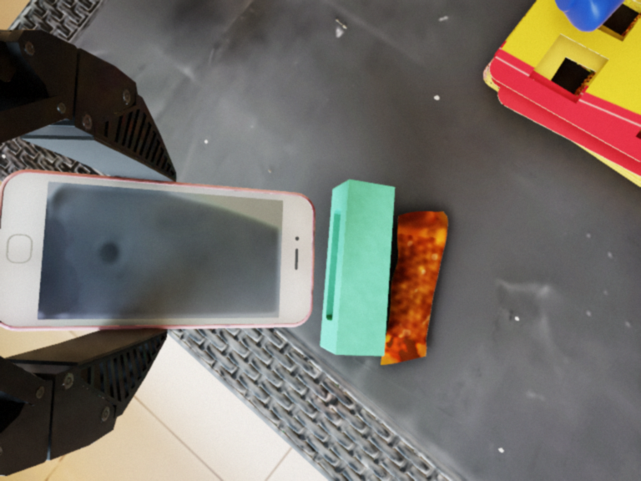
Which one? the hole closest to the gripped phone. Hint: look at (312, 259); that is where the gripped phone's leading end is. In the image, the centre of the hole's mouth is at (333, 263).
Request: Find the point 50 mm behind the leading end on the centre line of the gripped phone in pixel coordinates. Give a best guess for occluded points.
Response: (215, 256)
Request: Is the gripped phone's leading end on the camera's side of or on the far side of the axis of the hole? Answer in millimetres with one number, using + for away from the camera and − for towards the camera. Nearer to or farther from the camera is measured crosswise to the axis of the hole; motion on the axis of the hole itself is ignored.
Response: -32
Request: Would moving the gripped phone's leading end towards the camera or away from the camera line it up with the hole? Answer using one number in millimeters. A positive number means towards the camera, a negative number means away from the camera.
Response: -32
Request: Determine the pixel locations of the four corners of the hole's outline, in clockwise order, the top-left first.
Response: (334, 209), (341, 206), (332, 321), (325, 319)
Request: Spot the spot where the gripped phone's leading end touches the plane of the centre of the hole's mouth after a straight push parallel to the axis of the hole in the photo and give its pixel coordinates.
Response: (353, 264)
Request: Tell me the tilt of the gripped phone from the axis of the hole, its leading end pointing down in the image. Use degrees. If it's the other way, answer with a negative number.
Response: -4
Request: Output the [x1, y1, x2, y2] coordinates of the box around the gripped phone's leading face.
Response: [308, 204, 317, 316]
